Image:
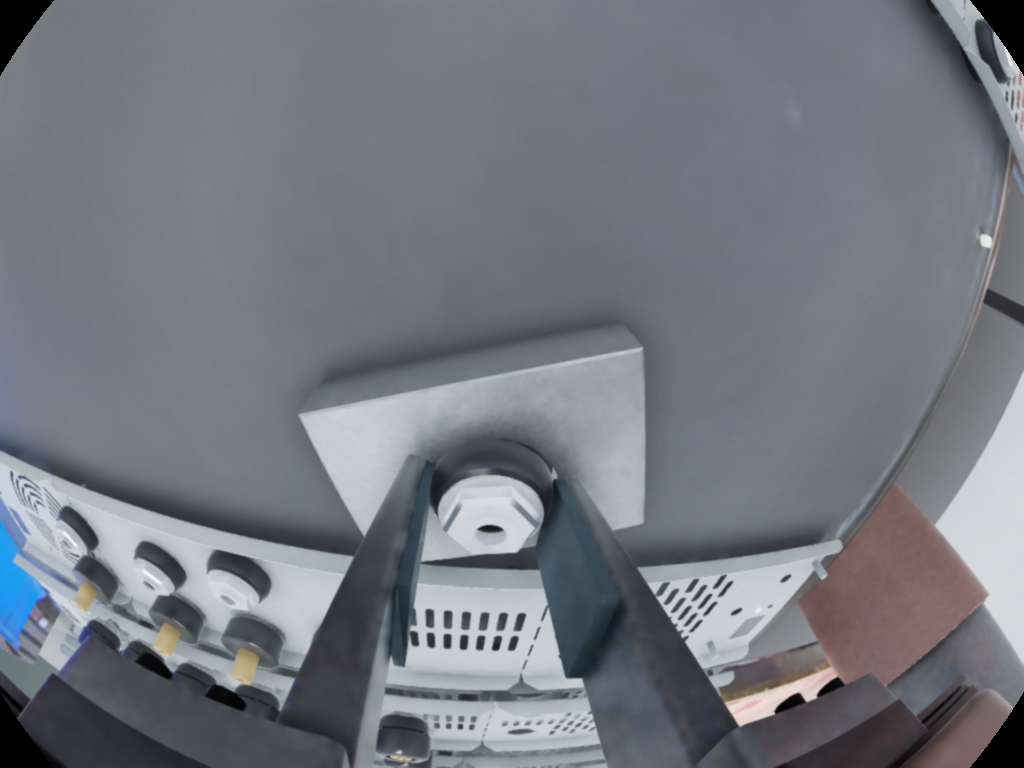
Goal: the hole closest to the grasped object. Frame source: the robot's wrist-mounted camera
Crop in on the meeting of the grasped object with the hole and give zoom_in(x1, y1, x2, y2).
zoom_in(350, 320, 600, 570)
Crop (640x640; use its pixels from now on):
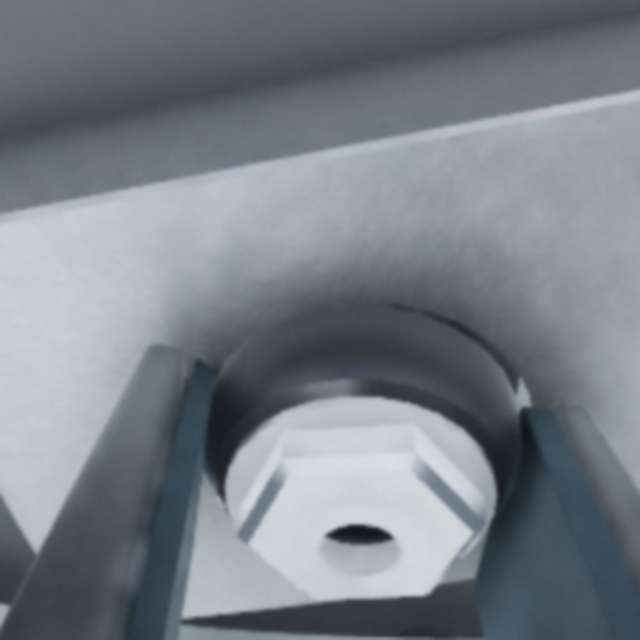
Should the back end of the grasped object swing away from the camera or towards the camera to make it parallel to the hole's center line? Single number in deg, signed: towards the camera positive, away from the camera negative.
1
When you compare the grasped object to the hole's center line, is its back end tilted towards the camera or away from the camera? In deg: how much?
Away, 1°
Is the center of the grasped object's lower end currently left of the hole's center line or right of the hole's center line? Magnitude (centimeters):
Left, 0.1 cm
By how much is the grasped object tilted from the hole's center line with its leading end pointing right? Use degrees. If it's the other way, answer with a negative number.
2
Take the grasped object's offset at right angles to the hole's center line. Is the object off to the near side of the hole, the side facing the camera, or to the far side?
near
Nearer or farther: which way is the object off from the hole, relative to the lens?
Nearer
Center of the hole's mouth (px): (368, 438)
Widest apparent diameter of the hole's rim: 331 px
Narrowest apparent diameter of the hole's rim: 242 px
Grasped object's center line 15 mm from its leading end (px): (359, 550)
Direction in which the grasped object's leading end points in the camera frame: [-0.02, -0.49, 0.87]
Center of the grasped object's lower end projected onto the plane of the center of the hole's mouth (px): (361, 402)
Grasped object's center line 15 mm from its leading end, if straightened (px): (366, 547)
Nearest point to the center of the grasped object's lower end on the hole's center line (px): (368, 465)
